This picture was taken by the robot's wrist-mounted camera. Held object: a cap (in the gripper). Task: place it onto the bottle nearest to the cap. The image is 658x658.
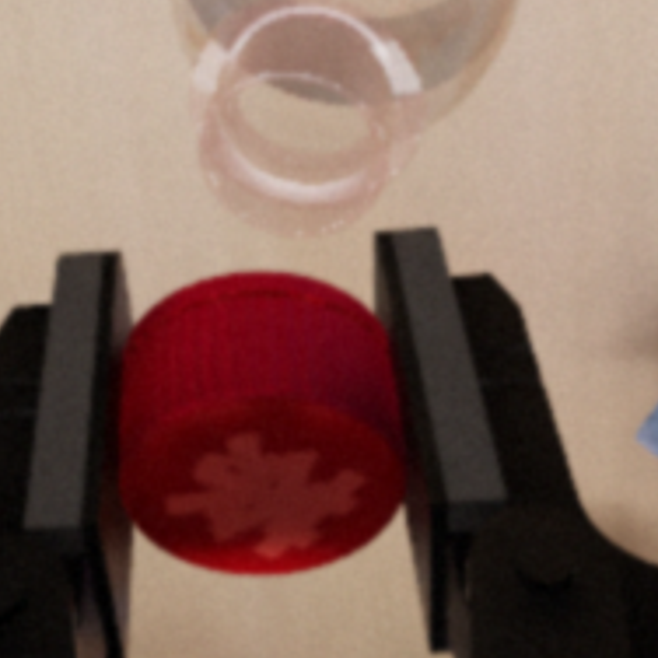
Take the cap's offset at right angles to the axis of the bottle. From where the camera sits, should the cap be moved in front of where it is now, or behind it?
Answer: in front
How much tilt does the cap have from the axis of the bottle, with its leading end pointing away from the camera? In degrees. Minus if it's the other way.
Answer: -11
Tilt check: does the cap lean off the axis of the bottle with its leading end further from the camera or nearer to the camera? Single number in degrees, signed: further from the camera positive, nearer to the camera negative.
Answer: -11
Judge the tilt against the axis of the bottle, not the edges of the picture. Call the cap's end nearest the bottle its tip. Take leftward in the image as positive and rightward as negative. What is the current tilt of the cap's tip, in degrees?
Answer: 13°
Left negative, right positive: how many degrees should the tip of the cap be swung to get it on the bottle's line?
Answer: 13°
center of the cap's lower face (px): x=256, y=366
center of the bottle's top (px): x=291, y=156
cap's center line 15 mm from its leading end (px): x=264, y=485
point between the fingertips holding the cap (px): x=255, y=341
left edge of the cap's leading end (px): x=121, y=353
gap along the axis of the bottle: 35.0 mm
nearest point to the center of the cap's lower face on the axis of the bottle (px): x=251, y=310
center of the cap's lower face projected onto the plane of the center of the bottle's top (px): x=294, y=205
